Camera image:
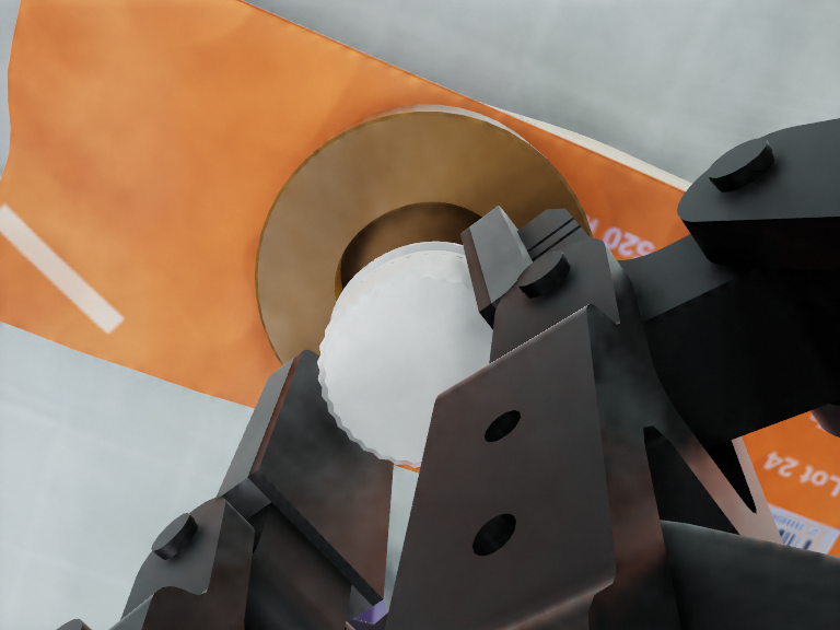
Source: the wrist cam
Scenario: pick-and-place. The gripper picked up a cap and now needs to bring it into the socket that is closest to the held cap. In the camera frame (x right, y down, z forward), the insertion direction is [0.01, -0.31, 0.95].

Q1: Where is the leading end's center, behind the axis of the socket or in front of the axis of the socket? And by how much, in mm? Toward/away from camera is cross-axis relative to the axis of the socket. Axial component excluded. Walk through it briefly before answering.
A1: Leading end at (429, 336), socket at (426, 288)
Gap along the axis ≈ 26.3 mm
Pushed straight in, it lands at (429, 289)
Its miss has a component of 1.3 px away from the viewer
Scale that way ≈ 5.11 px/mm
Offset = 1.3 / 5.11 = 0.3 mm
=> 0.3 mm behind

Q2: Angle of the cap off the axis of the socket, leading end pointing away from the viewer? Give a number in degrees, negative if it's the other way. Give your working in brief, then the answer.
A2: Leading end at (429, 336)
10 mm back along its center line: (423, 353)
If it were straight, that would be at (430, 360)
The difference has a component of 6.4 px toward the viewer
At about 6.45 px/mm, that's 6.4 / 6.45 = 1.0 mm
Its back end leans asin(1.0 / 10) = 6° that way, so its leading end points away from the viewer
=> 6

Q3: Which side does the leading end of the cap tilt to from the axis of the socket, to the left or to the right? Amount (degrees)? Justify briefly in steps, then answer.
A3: Leading end at (429, 336)
10 mm back along its center line: (423, 353)
If it were straight, that would be at (430, 360)
The difference has a component of 6.3 px to the left
At about 6.9 px/mm, that's 6.3 / 6.9 = 0.9 mm
Its back end leans asin(0.9 / 10) = 5° that way, so its leading end points to the right
=> 5° right

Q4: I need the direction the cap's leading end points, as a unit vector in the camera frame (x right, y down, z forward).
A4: [0.10, -0.21, 0.97]

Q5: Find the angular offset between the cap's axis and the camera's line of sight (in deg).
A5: 15

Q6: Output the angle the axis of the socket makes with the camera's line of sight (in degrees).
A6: 16
